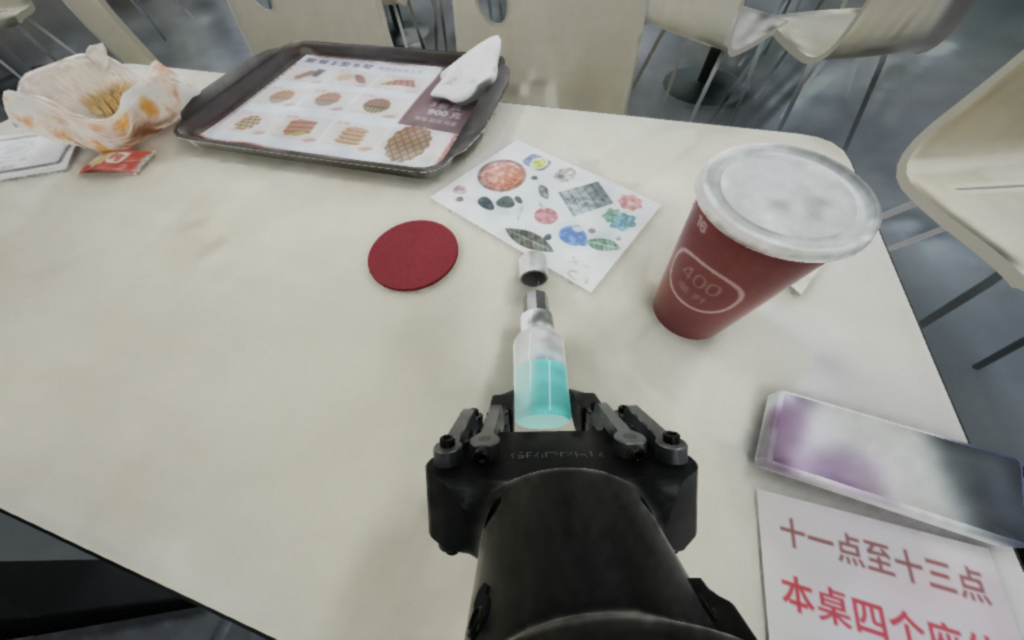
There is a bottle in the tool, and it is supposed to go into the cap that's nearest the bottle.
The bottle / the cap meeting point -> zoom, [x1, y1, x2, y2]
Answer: [430, 220, 610, 400]
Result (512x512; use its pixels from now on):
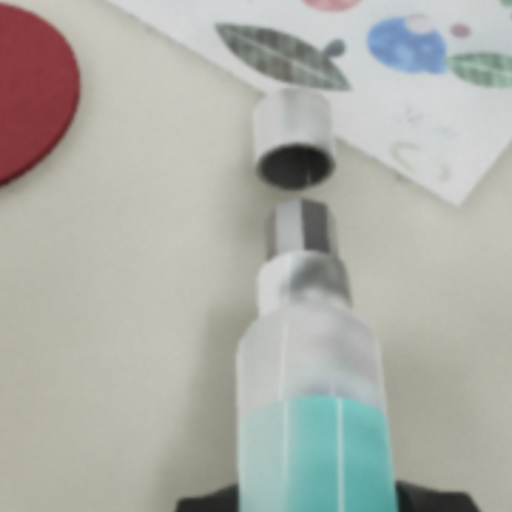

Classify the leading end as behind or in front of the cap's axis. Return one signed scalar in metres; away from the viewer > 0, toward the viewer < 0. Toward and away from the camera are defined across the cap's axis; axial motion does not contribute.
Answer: -0.0130

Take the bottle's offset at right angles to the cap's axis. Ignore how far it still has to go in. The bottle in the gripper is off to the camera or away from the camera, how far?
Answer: To the camera, 13.0 mm.

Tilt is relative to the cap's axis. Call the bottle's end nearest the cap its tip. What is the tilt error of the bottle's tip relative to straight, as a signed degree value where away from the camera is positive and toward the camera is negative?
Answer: +4.7°

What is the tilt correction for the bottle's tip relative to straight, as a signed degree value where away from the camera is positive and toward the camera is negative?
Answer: -4.7°

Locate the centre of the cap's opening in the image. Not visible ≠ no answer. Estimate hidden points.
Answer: [295, 167]

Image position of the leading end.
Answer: [300, 220]

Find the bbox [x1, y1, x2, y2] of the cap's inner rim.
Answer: [261, 146, 329, 187]

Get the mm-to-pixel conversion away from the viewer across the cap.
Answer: 1.9

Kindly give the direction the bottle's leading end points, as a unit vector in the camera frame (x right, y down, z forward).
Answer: [-0.01, -0.83, 0.56]

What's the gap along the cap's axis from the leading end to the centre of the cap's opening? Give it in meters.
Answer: 0.0282 m

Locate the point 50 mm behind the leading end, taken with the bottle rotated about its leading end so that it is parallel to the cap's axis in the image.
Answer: [308, 383]

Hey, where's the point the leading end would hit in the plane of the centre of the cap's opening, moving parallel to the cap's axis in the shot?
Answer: [296, 141]
